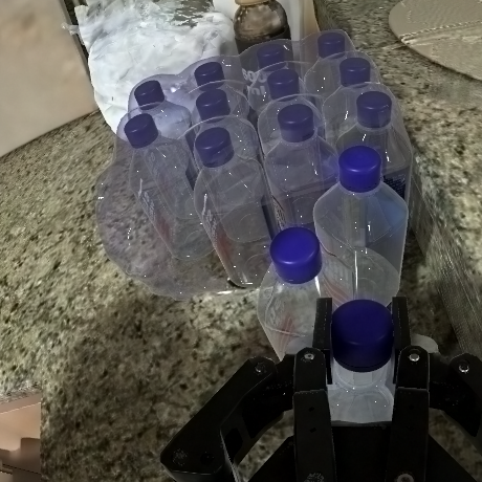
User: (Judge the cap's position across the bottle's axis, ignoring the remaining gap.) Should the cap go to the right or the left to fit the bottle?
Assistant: It should go to the left.
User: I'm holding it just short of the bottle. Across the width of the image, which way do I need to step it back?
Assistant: To the left.
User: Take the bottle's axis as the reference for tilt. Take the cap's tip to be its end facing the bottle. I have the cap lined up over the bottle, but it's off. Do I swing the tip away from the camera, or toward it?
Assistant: Away from the camera.
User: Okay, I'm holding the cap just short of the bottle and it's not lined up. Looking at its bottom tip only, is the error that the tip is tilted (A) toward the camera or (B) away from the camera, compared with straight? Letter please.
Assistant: A
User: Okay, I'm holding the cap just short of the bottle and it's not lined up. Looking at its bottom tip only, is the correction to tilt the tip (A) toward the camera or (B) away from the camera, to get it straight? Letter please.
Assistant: B
